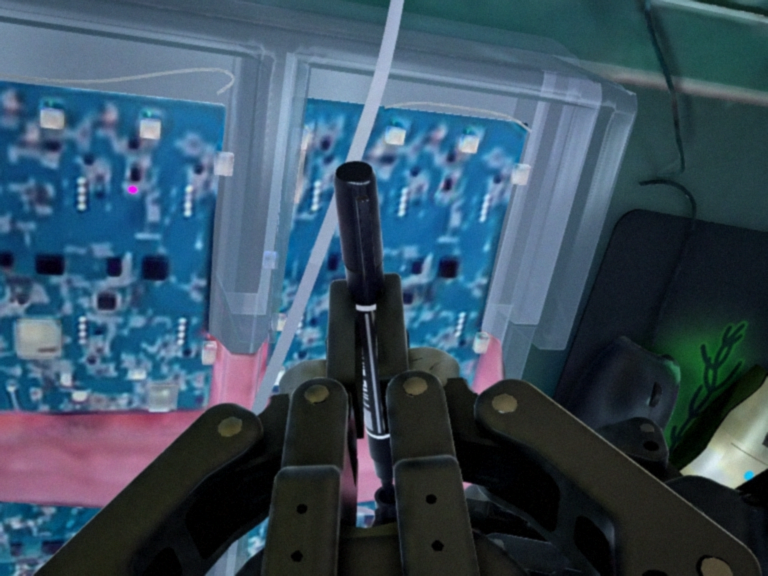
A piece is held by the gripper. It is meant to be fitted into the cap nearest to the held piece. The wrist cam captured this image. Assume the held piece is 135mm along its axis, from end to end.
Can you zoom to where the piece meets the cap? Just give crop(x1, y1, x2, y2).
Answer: crop(330, 430, 450, 550)
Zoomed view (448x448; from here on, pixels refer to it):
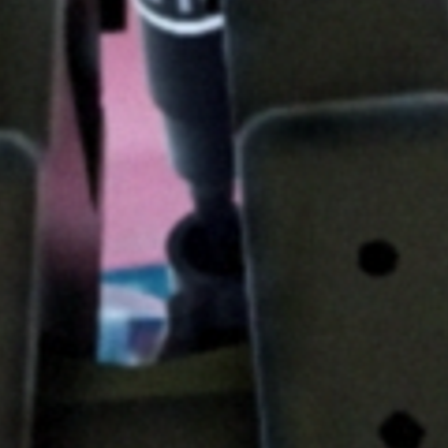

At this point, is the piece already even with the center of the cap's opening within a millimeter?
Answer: Yes

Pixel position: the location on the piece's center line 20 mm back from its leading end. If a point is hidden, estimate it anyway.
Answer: x=205, y=119

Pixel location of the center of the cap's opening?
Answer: x=223, y=244

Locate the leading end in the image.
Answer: x=218, y=240

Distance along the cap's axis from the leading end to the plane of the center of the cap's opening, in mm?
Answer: 0.5 mm

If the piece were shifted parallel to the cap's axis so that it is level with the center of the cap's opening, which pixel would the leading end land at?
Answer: x=218, y=244

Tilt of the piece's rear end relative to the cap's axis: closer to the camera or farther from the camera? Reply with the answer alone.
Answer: Closer

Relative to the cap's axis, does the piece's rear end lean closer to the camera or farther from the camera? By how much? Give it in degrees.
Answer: 14° closer

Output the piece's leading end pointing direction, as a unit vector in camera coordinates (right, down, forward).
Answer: [0.06, 0.73, 0.68]
